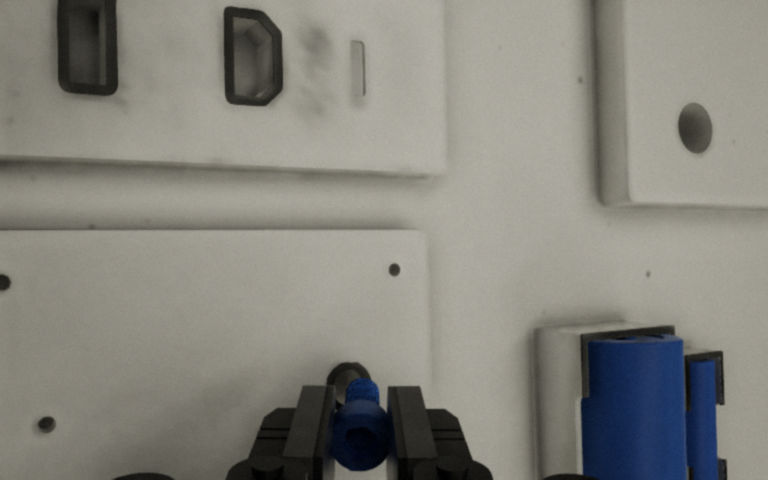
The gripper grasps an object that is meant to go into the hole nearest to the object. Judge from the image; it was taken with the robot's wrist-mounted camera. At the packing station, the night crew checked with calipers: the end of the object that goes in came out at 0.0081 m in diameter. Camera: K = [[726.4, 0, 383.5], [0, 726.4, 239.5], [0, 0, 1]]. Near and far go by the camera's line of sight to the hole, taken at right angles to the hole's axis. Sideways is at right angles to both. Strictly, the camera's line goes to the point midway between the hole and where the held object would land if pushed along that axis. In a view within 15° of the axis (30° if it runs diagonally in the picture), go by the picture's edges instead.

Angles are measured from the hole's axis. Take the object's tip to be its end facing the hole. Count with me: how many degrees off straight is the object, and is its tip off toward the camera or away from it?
22 degrees, away from the camera.
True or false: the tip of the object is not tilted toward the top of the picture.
False
